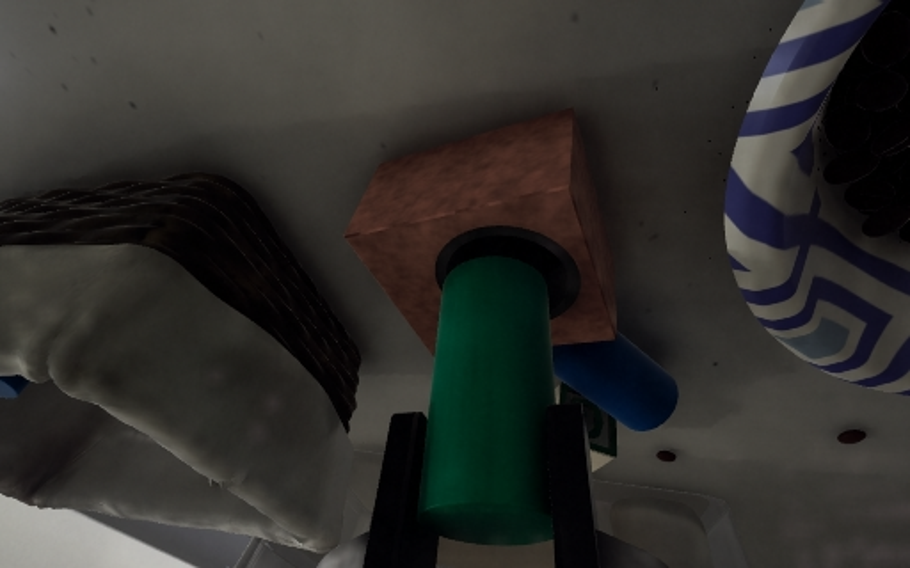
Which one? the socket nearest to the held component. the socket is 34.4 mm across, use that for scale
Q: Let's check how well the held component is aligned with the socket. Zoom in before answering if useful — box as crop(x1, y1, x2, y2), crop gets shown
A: crop(250, 158, 660, 568)
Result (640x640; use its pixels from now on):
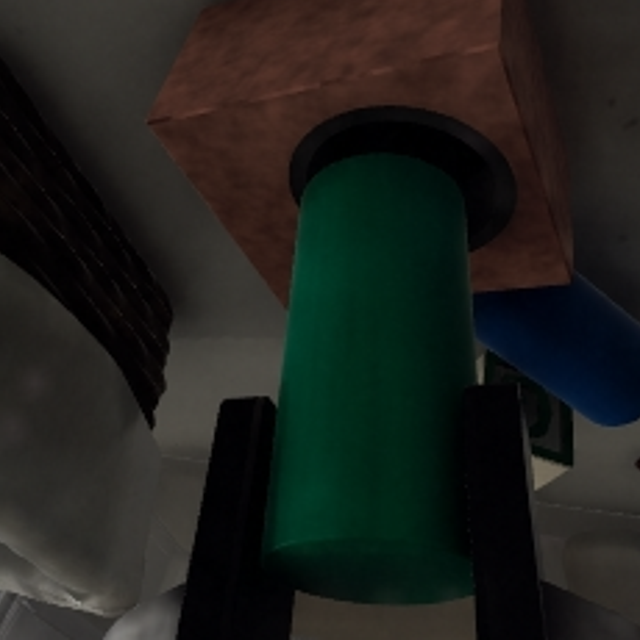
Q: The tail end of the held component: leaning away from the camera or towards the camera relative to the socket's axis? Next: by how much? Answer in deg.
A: 0 degrees
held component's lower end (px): (381, 208)
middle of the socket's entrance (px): (399, 192)
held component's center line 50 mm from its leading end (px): (375, 494)
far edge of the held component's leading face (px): (374, 257)
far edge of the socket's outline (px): (389, 250)
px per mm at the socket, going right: 5.6
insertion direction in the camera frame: [0.18, -0.73, 0.66]
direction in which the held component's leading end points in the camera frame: [0.07, -0.75, 0.66]
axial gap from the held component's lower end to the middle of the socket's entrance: 4.3 mm
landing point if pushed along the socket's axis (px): (385, 191)
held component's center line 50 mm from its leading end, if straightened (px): (332, 487)
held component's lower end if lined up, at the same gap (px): (396, 210)
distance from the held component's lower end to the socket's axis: 2.6 mm
